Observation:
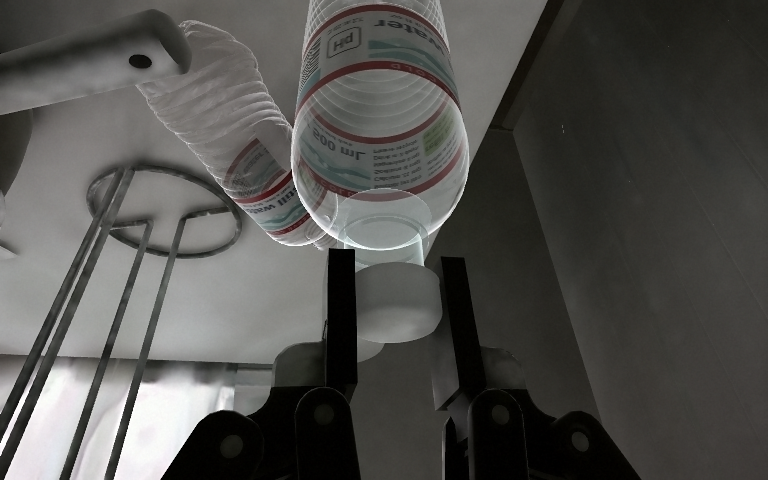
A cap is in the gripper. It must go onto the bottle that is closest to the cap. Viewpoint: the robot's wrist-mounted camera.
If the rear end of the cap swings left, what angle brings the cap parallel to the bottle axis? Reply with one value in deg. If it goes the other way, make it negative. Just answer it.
1

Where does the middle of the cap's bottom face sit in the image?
(392, 288)

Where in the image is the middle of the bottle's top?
(383, 245)

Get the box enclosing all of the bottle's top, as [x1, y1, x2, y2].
[336, 216, 429, 270]

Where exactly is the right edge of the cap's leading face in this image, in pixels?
(440, 285)

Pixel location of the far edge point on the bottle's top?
(384, 270)

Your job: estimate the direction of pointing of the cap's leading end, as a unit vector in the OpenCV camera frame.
[-0.05, -0.80, 0.59]

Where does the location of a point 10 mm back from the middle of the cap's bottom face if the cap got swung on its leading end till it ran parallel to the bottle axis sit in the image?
(394, 320)

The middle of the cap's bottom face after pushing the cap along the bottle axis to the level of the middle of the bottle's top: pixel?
(390, 245)
